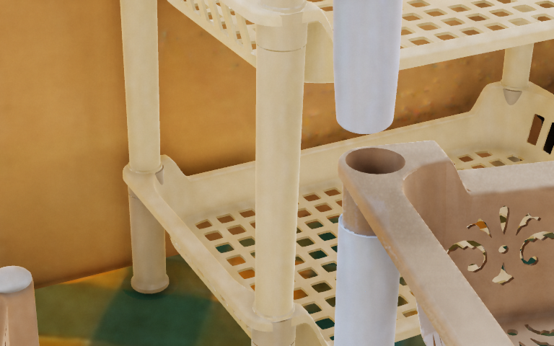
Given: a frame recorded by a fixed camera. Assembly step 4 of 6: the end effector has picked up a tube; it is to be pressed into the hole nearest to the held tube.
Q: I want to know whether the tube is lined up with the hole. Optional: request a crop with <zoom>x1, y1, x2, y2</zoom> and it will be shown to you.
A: <zoom>190, 0, 480, 290</zoom>
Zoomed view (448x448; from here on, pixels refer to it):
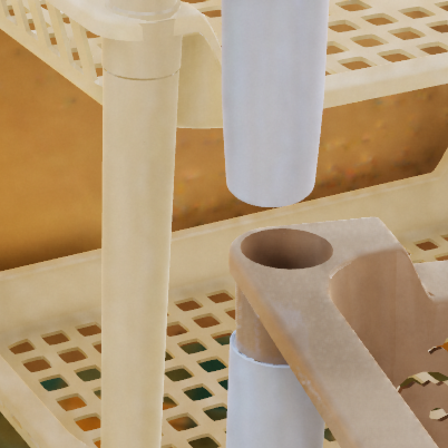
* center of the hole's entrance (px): (286,248)
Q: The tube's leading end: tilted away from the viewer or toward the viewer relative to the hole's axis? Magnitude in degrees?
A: 10.0° away
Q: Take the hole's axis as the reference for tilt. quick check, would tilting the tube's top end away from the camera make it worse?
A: no
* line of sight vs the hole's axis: 63.8°
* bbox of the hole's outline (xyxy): [240, 228, 333, 269]
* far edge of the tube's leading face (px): (271,158)
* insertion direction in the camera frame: [-0.02, 0.89, 0.45]
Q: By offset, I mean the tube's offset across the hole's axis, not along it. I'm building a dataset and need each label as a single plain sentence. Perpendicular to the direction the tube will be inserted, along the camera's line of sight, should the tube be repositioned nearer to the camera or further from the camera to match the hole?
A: It should be repositioned further from the camera.
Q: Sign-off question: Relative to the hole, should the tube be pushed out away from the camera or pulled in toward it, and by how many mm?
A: Out away from the camera, 2 mm
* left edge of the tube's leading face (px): (226,181)
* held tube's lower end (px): (270,183)
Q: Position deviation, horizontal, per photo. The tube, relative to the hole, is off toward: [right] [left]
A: Left
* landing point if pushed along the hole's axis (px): (266,251)
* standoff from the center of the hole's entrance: 13 mm
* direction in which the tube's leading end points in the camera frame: [0.03, 0.80, 0.60]
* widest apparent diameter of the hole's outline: 93 px
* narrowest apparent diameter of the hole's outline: 41 px
